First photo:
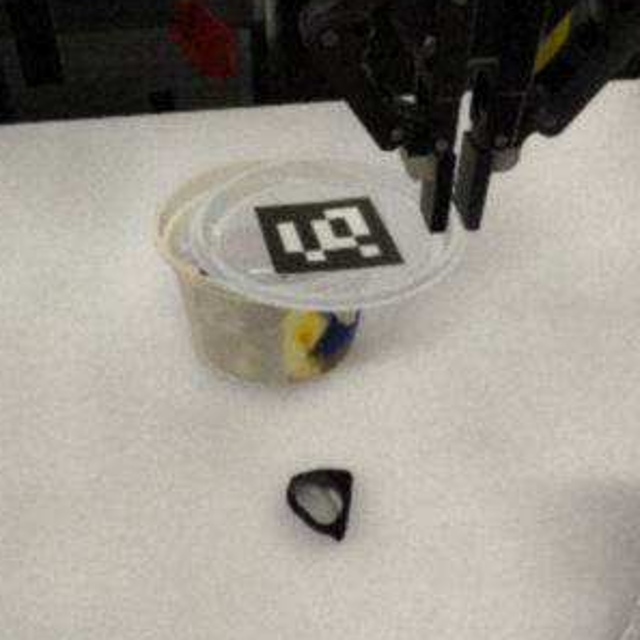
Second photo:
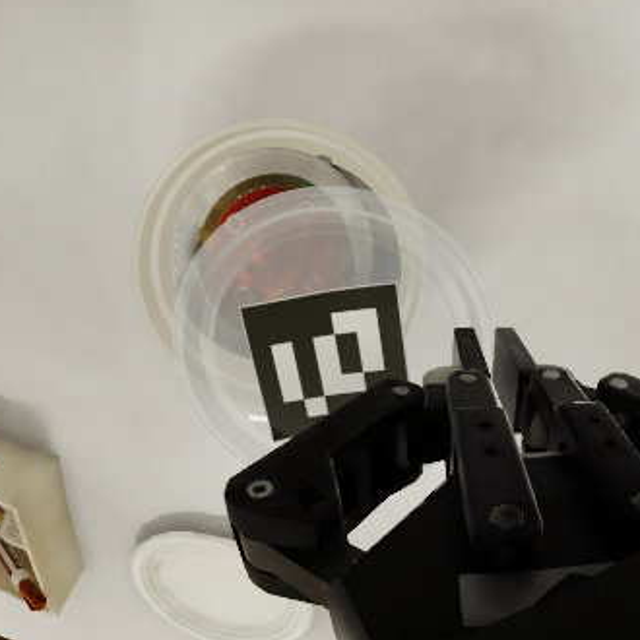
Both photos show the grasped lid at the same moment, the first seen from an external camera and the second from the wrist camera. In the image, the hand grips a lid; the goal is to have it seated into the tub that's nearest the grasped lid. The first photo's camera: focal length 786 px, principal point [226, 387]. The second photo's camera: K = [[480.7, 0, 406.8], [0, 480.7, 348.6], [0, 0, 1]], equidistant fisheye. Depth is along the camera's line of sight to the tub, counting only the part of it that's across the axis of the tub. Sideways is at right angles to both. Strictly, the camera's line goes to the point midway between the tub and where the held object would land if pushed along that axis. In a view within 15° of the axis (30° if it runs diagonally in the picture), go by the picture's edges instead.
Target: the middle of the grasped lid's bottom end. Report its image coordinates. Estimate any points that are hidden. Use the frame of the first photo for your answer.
[324, 239]

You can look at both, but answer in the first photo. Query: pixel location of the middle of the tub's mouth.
[272, 215]

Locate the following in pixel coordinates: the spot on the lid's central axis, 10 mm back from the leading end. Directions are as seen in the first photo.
[325, 220]

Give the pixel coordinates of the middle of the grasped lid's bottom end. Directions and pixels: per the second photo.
[331, 352]

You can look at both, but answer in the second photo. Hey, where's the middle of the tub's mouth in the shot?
[270, 278]

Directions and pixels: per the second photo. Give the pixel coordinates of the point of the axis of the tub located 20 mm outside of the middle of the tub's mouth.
[255, 294]

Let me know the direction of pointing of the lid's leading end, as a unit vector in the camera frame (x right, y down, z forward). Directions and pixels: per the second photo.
[-0.04, -0.38, 0.92]

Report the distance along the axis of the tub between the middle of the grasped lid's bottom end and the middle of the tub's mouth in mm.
3.5 mm

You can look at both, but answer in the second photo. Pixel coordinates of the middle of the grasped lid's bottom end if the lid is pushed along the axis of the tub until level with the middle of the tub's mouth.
[332, 348]

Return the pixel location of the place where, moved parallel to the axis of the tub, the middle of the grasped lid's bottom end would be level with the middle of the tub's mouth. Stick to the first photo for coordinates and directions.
[324, 246]

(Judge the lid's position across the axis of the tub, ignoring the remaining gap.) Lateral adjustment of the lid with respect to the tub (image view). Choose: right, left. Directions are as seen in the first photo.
Left

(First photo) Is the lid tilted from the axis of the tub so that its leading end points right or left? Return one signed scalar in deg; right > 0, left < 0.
0

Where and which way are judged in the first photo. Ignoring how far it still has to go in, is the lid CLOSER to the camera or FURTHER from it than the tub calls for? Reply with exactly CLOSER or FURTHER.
CLOSER

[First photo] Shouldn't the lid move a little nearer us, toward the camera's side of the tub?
No
